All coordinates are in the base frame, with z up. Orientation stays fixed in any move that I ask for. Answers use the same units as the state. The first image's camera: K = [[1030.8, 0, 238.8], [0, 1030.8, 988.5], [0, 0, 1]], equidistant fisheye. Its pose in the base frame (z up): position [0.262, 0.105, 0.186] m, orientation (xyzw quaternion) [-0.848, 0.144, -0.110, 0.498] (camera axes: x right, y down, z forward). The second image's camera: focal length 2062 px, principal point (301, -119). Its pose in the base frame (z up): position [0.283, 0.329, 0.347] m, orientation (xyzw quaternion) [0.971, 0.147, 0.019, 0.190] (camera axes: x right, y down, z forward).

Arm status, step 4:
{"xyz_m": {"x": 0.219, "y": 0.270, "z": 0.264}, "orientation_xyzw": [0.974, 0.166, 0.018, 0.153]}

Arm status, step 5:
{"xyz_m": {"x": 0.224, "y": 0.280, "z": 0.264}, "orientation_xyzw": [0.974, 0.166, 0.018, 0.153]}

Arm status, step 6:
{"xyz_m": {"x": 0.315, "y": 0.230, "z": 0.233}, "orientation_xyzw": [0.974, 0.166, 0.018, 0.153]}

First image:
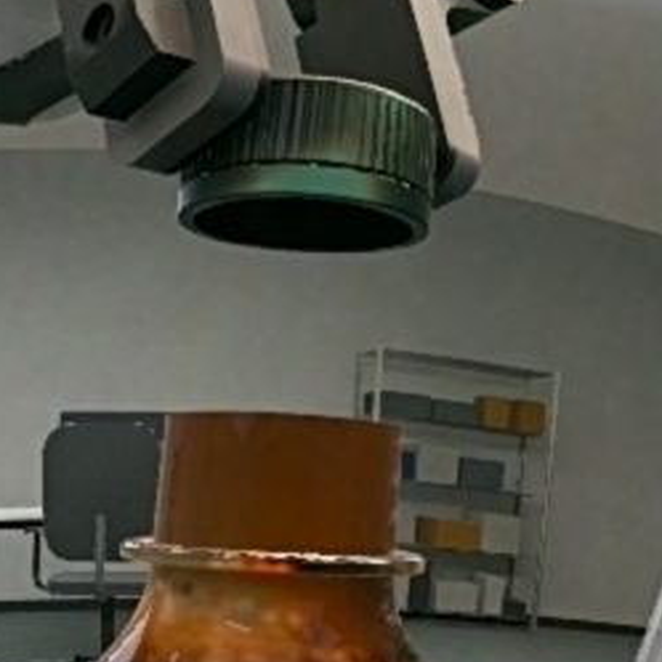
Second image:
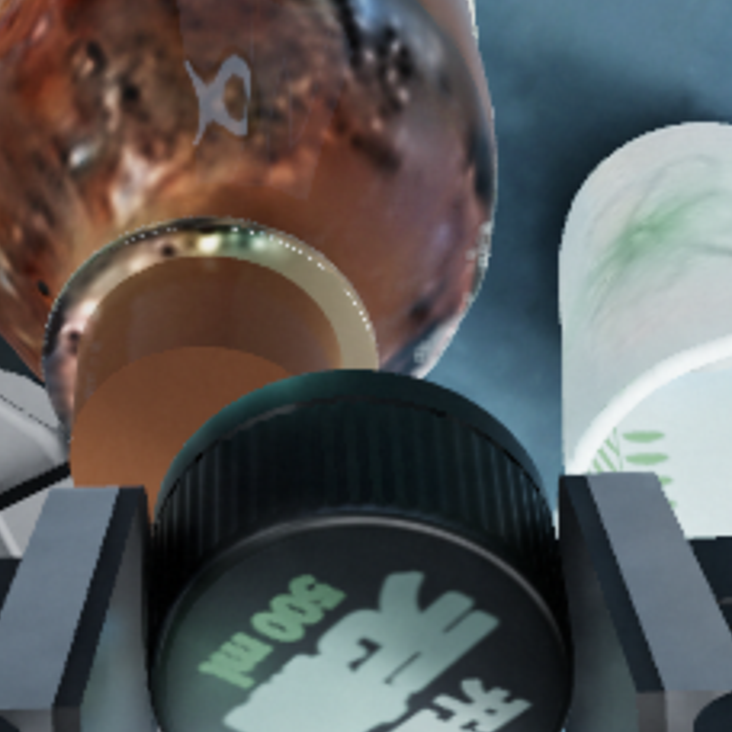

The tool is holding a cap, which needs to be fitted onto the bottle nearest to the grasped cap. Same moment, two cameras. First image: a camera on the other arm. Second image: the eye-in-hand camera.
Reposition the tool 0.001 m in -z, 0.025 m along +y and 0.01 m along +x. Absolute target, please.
{"x": 0.325, "y": 0.255, "z": 0.232}
